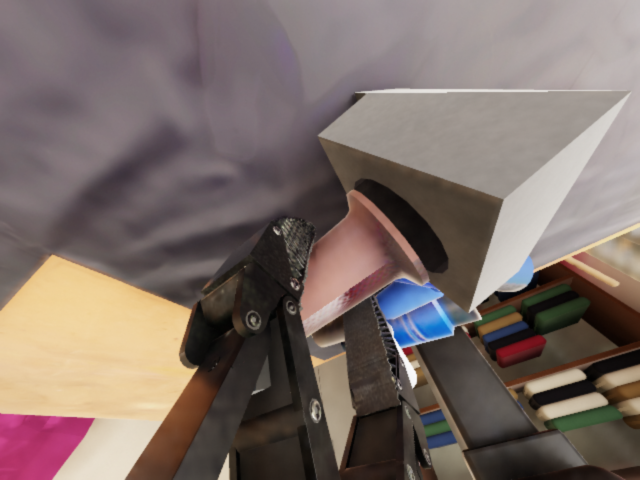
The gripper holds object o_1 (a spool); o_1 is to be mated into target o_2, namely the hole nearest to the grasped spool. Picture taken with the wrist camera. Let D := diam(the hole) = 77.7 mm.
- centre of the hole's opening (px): (393,227)
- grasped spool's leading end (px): (385,235)
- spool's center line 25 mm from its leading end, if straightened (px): (358,258)
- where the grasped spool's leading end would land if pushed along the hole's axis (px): (392,229)
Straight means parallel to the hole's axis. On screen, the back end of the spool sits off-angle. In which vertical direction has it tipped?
Up
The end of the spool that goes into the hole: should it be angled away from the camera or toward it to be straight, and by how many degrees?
Away from the camera, 6°
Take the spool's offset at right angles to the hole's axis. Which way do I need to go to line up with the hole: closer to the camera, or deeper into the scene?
Closer to the camera.
